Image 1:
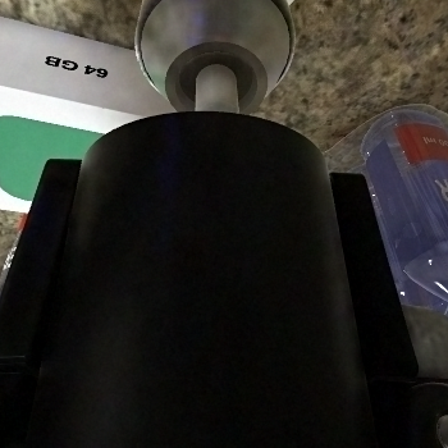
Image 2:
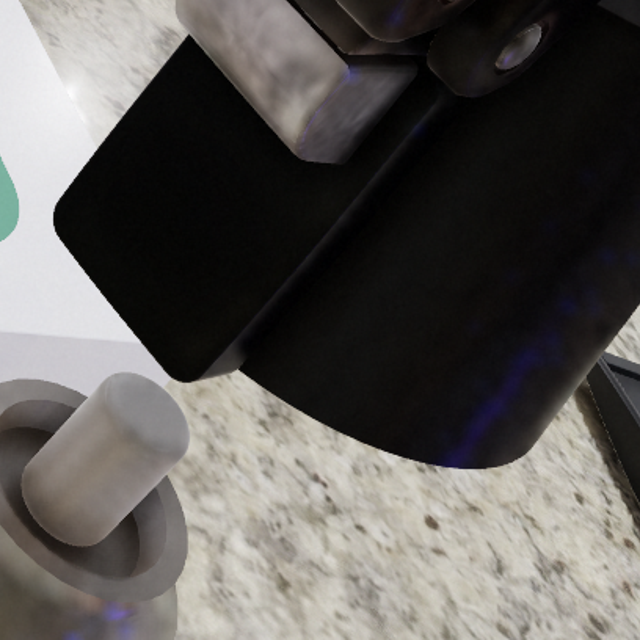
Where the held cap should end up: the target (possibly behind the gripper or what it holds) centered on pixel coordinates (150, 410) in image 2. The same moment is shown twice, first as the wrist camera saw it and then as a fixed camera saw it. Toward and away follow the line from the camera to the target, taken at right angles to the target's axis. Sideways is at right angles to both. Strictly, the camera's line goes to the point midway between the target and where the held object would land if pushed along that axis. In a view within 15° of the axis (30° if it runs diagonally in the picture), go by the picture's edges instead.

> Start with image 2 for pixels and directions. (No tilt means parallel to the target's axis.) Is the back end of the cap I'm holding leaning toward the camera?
No.

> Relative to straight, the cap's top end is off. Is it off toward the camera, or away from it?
away

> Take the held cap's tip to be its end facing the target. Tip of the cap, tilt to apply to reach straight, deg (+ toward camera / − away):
-2.9°

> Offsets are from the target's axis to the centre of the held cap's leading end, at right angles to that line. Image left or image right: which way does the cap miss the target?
Image right

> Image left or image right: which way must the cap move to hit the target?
Image left

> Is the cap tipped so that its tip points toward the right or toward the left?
Its tip points toward the right.
